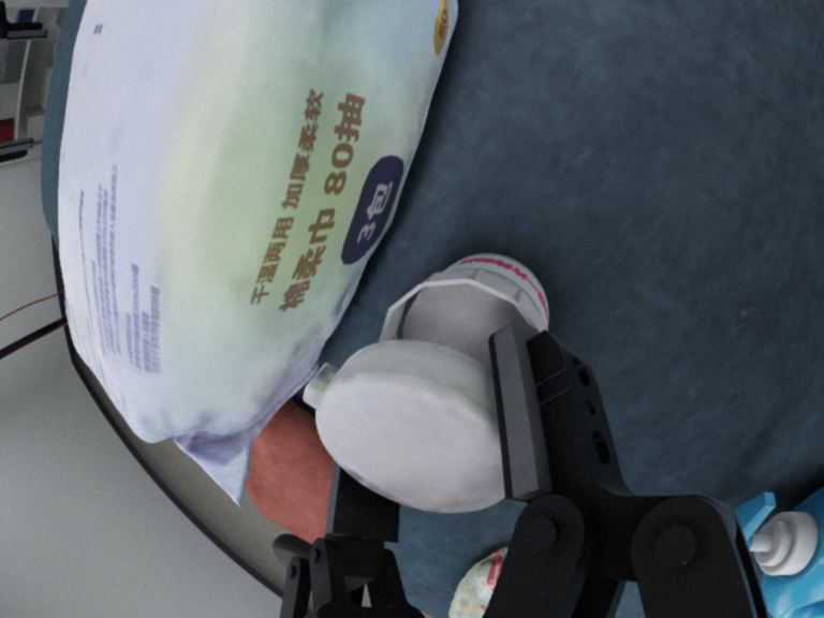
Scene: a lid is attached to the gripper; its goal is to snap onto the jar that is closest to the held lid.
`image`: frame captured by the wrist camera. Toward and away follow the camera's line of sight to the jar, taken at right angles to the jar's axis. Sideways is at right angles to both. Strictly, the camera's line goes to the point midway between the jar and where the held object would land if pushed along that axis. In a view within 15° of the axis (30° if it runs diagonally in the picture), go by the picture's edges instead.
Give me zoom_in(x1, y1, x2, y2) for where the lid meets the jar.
zoom_in(250, 170, 650, 570)
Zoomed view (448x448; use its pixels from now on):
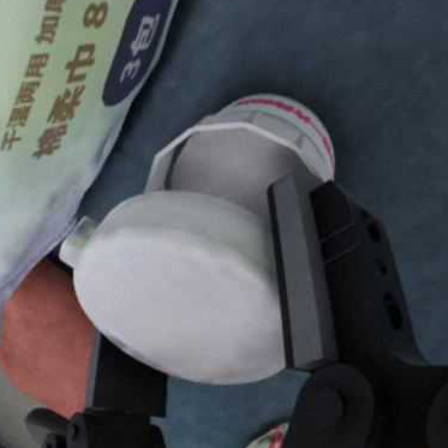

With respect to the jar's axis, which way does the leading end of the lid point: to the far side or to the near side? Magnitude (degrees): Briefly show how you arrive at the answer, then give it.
Leading end at (198, 280)
10 mm back along its center line: (184, 312)
If it were straight, that would be at (182, 306)
The difference has a component of 4.4 px to the far side
At about 3.03 px/mm, that's 4.4 / 3.03 = 1.5 mm
Its rear end leans asin(1.5 / 10) = 9° that way, so its leading end points to the near side
=> Near side, 9 degrees

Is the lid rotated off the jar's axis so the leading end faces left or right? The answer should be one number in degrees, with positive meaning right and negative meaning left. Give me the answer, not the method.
-7

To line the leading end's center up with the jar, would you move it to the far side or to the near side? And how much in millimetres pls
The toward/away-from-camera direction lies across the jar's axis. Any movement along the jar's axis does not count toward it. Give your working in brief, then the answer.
Leading end at (198, 280), jar at (233, 219)
Gap along the axis ≈ 15.1 mm
Pushed straight on, it lands at (217, 247)
Its miss has a component of 32.2 px to the far side
Scale that way ≈ 3.14 px/mm
Offset = 32.2 / 3.14 = 10.3 mm
=> Near side, 10.3 mm
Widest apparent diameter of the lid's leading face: 220 px
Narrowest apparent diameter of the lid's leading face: 141 px
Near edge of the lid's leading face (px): (244, 206)
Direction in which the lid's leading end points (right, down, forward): [0.32, -0.50, 0.80]
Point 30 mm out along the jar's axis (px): (190, 291)
